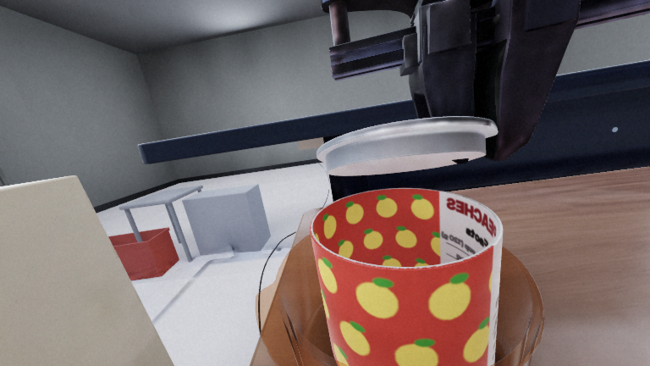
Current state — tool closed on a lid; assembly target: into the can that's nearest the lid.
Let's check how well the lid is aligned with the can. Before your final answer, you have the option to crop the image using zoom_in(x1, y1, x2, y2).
zoom_in(220, 16, 570, 366)
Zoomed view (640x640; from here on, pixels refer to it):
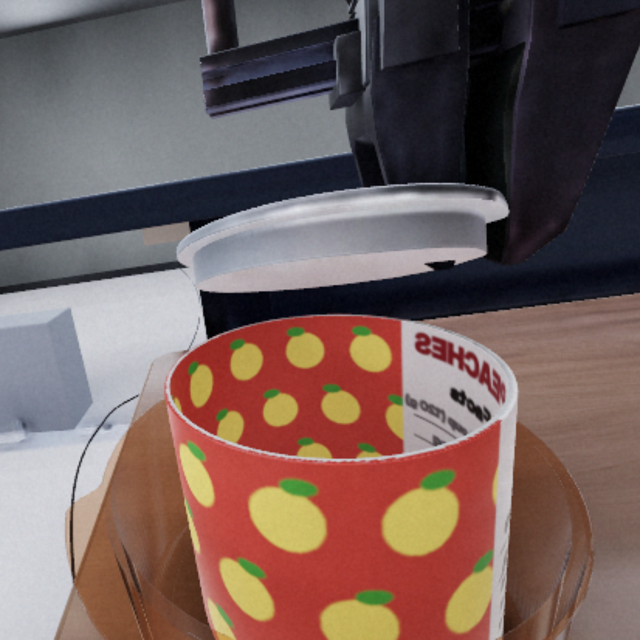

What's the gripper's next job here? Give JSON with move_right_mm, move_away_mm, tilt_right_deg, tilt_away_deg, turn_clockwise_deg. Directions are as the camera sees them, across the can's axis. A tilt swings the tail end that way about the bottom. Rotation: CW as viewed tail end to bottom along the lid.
{"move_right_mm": -2.8, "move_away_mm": -15.7, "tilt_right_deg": 1, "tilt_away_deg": -18, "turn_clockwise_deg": 0}
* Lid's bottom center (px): (324, 277)
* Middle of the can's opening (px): (316, 362)
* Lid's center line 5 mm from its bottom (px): (322, 255)
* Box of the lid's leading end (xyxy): [196, 249, 487, 293]
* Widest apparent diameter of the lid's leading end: 293 px
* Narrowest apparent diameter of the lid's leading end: 29 px
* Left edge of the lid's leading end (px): (199, 290)
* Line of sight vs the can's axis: 66°
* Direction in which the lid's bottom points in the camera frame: [0.08, 1.00, -0.06]
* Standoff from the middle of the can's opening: 13.6 mm
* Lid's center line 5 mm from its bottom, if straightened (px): (322, 255)
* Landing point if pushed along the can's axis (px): (328, 333)
